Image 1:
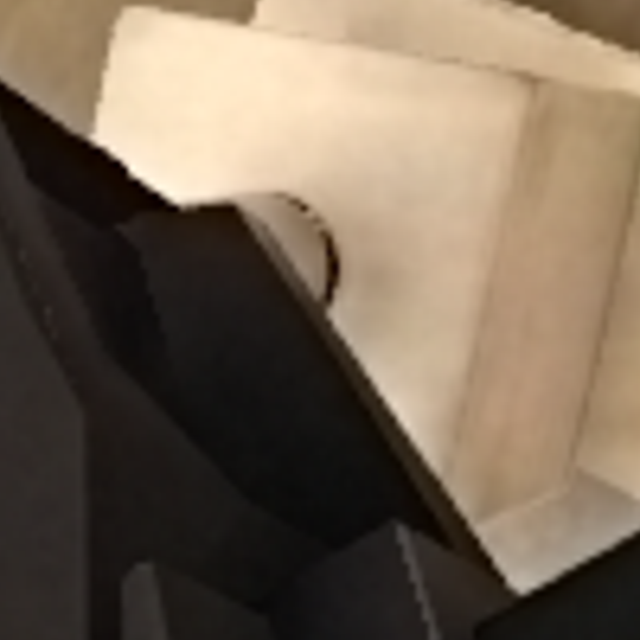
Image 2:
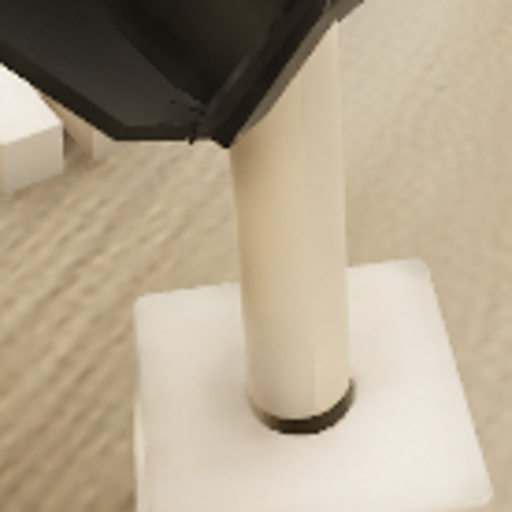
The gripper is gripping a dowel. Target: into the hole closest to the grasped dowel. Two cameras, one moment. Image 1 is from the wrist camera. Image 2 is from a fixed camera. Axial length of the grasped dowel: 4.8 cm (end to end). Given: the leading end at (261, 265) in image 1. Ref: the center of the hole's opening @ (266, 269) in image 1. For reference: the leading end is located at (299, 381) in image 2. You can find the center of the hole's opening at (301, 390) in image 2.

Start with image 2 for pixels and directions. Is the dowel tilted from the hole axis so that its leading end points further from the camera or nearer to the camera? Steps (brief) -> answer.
Leading end at (299, 381)
30 mm back along its center line: (283, 113)
If it were straight, that would be at (313, 120)
The difference has a component of 7.1 px further from the camera
At about 7.81 px/mm, that's 7.1 / 7.81 = 0.9 mm
Its tail end leans asin(0.9 / 30) = 2° that way, so its leading end points nearer to the camera
Answer: Nearer

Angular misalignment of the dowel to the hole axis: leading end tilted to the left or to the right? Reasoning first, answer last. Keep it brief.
Leading end at (299, 381)
30 mm back along its center line: (283, 113)
If it were straight, that would be at (313, 120)
The difference has a component of 30.6 px to the left
At about 12.37 px/mm, that's 30.6 / 12.37 = 2.5 mm
Its tail end leans asin(2.5 / 30) = 5° that way, so its leading end points to the right
Answer: Right
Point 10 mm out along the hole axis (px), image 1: (194, 273)
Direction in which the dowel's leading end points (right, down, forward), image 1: [0.45, -0.08, 0.89]
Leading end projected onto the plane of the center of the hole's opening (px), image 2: (299, 393)
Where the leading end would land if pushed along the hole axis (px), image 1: (272, 265)
